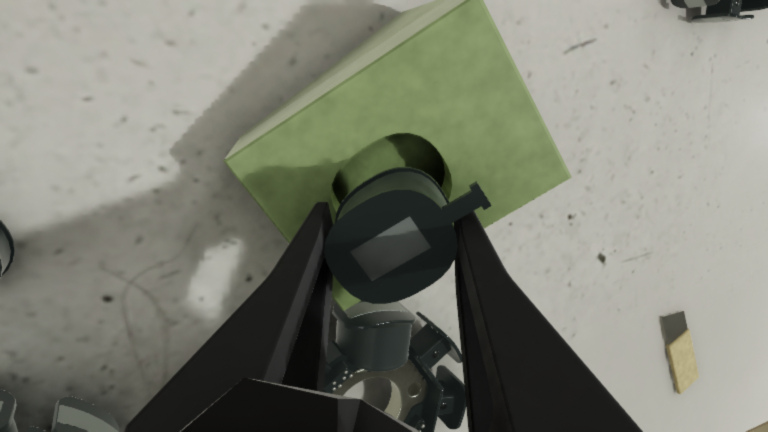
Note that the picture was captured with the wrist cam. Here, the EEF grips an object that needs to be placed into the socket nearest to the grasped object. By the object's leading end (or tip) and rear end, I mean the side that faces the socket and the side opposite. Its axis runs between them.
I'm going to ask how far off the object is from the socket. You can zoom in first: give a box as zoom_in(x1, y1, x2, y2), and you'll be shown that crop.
zoom_in(260, 140, 500, 380)
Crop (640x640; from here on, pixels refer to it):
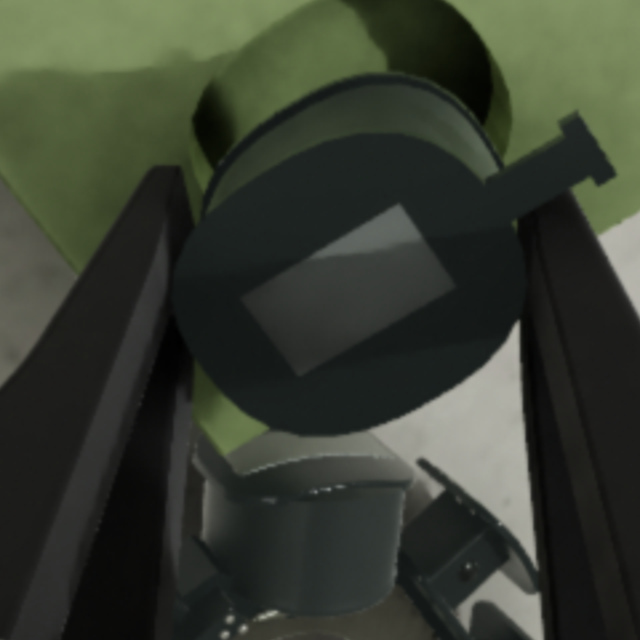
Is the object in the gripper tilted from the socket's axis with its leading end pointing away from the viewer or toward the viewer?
away
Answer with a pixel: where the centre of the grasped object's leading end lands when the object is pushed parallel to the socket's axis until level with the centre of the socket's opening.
(345, 169)
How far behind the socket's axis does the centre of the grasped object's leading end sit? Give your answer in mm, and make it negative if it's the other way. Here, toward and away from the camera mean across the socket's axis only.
+4.0
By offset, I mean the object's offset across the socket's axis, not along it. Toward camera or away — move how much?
4.0 mm toward the camera.
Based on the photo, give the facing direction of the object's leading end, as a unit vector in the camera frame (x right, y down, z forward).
[0.06, -0.36, 0.93]
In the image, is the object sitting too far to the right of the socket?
No
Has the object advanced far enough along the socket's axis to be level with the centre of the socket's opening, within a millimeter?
no
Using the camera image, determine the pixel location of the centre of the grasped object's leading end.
(356, 212)
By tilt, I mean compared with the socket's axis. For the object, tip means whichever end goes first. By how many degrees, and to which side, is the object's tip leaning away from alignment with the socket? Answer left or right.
7 degrees, right
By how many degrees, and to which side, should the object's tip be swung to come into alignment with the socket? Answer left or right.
7 degrees, left
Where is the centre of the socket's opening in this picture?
(351, 134)
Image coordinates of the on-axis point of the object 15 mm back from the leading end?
(349, 269)
